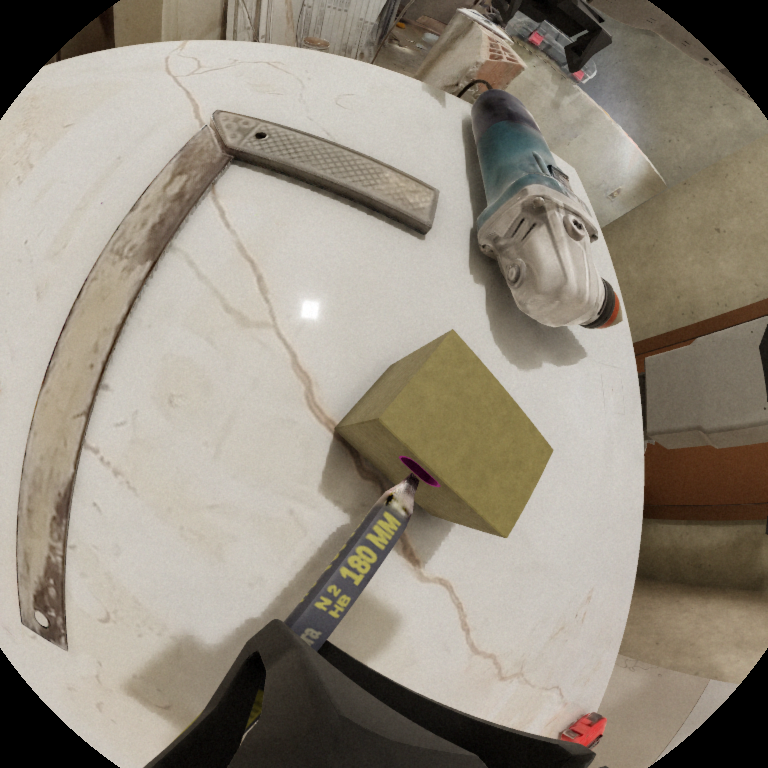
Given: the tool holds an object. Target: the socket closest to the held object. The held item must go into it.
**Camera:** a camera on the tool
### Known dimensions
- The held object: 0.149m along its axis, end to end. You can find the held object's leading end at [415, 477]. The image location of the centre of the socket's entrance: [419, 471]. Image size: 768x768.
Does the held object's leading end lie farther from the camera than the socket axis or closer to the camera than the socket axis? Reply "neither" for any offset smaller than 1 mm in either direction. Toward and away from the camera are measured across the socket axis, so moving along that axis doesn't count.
Farther
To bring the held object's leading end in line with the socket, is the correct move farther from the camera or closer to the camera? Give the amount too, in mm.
Closer, 4.0 mm
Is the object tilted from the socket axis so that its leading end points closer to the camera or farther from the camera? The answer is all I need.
Farther
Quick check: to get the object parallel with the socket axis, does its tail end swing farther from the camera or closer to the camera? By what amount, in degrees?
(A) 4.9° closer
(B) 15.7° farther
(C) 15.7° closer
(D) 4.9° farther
B
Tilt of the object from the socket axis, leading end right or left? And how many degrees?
Left, 3.3°
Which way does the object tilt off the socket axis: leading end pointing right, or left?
Left
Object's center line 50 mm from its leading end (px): [333, 592]
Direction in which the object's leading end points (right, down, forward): [0.53, -0.57, 0.63]
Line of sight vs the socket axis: 75.3°
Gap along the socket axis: 1.5 mm
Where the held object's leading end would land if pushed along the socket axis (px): [417, 473]
